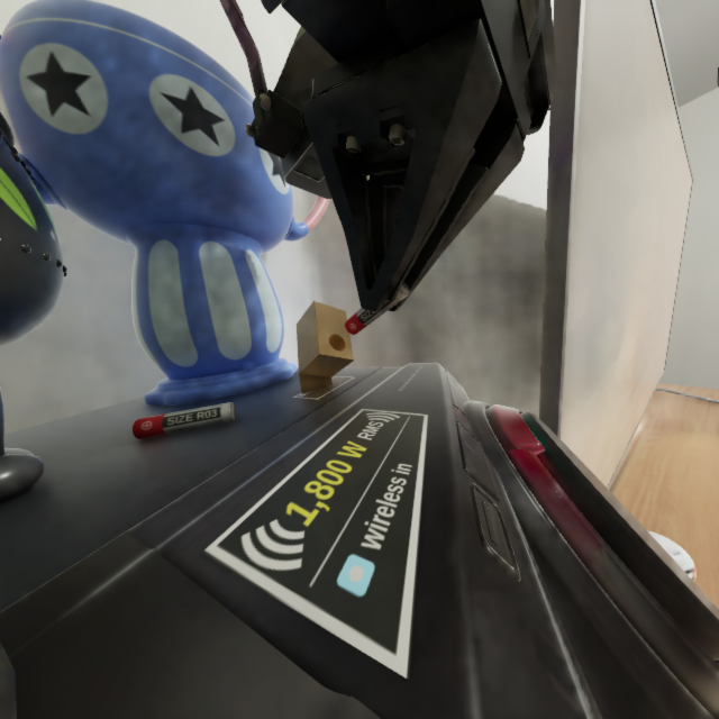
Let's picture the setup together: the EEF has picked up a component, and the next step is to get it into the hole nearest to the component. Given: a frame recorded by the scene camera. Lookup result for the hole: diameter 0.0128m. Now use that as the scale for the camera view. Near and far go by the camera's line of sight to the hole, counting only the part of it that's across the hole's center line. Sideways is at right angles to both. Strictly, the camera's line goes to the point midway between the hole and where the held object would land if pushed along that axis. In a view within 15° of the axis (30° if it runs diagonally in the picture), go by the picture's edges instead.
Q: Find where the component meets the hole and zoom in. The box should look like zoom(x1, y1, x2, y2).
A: zoom(290, 280, 410, 400)
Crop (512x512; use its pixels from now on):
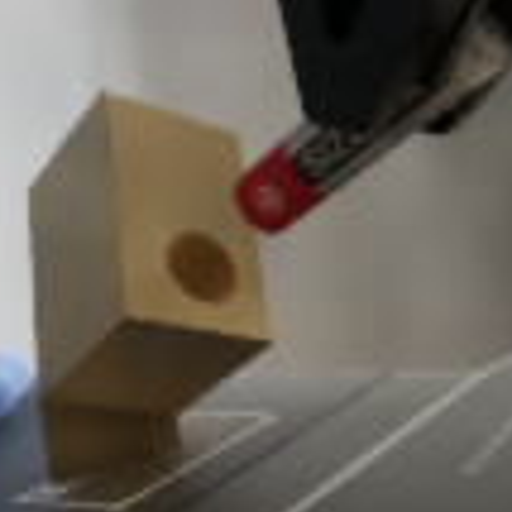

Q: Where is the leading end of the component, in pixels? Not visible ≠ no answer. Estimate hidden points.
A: (256,208)

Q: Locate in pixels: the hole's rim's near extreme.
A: (180,287)

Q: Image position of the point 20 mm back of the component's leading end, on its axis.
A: (343,137)

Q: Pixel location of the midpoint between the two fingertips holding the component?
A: (386,115)

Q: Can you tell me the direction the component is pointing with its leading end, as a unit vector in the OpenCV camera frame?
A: [-0.61, 0.37, 0.70]

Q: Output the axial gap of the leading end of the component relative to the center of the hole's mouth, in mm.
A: 14

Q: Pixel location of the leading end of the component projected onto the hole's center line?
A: (252,221)

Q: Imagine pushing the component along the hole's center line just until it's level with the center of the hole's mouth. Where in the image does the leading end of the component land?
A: (206,254)

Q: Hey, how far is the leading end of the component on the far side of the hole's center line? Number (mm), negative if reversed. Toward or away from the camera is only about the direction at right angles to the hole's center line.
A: 3

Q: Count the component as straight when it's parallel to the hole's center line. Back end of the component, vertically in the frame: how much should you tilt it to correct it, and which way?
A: 3°, up

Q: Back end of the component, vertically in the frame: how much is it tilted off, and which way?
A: 3°, down
